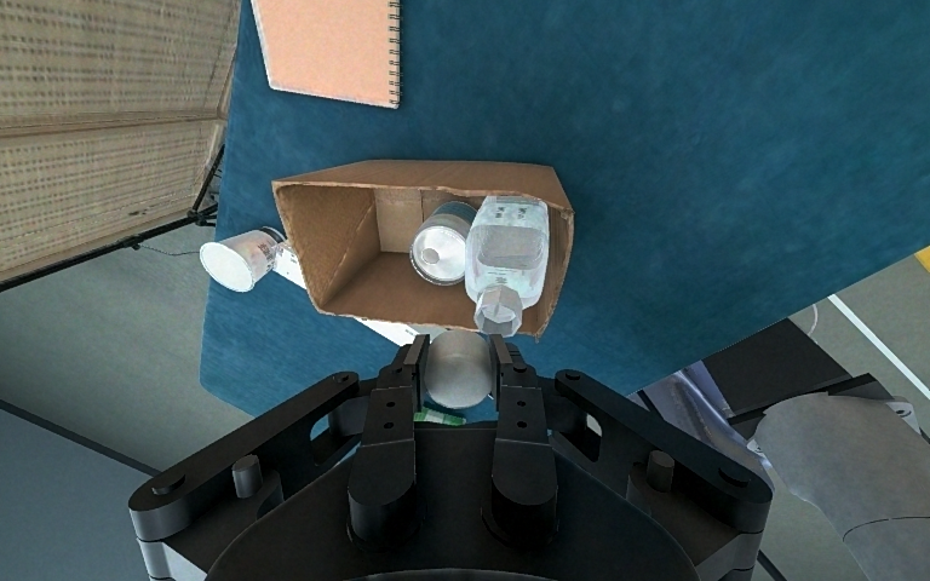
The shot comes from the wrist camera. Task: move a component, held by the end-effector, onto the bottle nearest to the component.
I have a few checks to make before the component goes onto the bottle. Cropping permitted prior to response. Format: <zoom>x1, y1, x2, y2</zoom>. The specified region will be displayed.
<zoom>410, 260, 570, 420</zoom>
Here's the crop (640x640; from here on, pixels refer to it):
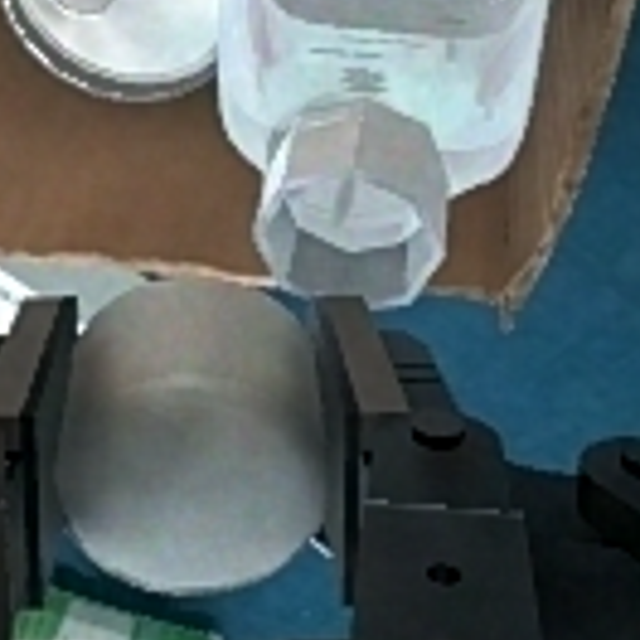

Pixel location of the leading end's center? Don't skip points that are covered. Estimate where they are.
[194, 381]

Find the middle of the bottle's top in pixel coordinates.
[346, 245]

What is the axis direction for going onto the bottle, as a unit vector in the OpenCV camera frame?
[0.20, -0.54, 0.81]

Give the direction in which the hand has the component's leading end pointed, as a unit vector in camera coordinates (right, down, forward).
[-0.01, -0.43, 0.90]

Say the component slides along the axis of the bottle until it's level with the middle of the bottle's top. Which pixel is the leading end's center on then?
[229, 265]

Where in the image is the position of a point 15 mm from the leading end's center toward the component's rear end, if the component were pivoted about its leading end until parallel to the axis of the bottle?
[166, 473]

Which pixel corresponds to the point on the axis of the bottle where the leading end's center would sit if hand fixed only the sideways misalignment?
[324, 363]

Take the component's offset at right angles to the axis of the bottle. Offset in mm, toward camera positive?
-9.0 mm

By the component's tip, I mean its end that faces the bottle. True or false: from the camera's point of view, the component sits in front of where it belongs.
False

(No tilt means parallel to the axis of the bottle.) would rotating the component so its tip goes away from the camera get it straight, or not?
no

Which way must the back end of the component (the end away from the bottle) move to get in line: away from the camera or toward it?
Away from the camera

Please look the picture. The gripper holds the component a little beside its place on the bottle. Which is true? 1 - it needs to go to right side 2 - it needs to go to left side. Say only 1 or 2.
1

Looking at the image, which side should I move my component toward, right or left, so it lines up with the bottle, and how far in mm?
Right, 15.3 mm

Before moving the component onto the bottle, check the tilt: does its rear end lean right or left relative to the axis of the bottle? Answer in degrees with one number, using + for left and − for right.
-11

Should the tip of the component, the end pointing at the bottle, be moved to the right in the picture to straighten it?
Yes
